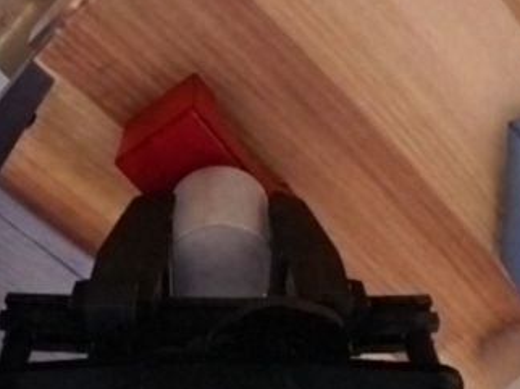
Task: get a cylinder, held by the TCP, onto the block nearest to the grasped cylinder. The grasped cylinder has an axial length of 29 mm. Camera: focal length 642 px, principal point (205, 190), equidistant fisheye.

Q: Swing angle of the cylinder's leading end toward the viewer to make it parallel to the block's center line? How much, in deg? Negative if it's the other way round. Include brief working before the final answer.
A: If it were straight, the cylinder would be seen about 32° from end-on
It's seen about 32° from end-on
Its tail end leans 32 - 32 = 0°
Final answer: 0

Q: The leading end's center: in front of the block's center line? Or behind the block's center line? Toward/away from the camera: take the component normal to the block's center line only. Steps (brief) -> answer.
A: Leading end at (219, 208), block at (216, 209)
Gap along the axis ≈ 3.2 mm
Pushed straight on, it lands at (219, 202)
Its miss has a component of 6.7 px toward the viewer
Scale that way ≈ 2.91 px/mm
Offset = 6.7 / 2.91 = 2.3 mm
Final answer: in front
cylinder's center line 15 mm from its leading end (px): (219, 238)
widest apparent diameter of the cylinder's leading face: 99 px
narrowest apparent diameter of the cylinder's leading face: 83 px
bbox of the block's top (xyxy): [111, 105, 314, 296]
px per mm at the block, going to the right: 3.4
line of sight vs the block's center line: 32°
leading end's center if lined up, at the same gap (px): (217, 215)
